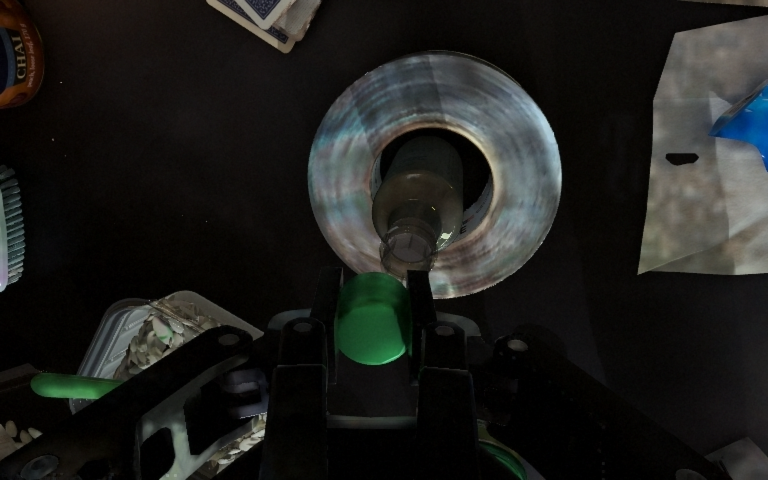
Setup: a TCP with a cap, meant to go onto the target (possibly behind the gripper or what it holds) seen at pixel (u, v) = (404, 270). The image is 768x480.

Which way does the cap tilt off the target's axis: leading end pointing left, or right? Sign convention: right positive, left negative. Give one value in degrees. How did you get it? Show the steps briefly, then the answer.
Leading end at (373,303)
10 mm back along its center line: (373,319)
If it were straight, that would be at (369,318)
The difference has a component of 4.6 px right
At about 3.04 px/mm, that's 4.6 / 3.04 = 1.5 mm
Its tail end leans asin(1.5 / 10) = 9° that way, so its leading end points left
So: -9
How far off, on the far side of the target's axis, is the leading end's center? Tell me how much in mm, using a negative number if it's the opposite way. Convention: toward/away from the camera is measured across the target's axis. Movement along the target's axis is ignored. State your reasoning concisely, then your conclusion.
Leading end at (373,303), target at (404,270)
Gap along the axis ≈ 34.0 mm
Pushed straight on, it lands at (386,261)
Its miss has a component of 3.3 px to the near side
Scale that way ≈ 2.2 px/mm
Offset = 3.3 / 2.2 = 1.5 mm
So: -1.5
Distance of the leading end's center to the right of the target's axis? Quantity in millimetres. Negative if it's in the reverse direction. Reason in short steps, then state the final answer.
Leading end at (373,303), target at (404,270)
Gap along the axis ≈ 34.0 mm
Pushed straight on, it lands at (386,261)
Its miss has a component of 19.1 px left
Scale that way ≈ 2.46 px/mm
Offset = 19.1 / 2.46 = 7.8 mm
So: -7.8
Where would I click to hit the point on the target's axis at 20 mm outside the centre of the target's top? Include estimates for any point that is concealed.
(398,293)
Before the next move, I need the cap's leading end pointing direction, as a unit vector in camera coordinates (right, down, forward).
[-0.01, -0.42, 0.91]
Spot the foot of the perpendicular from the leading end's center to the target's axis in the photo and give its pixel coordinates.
(394,312)
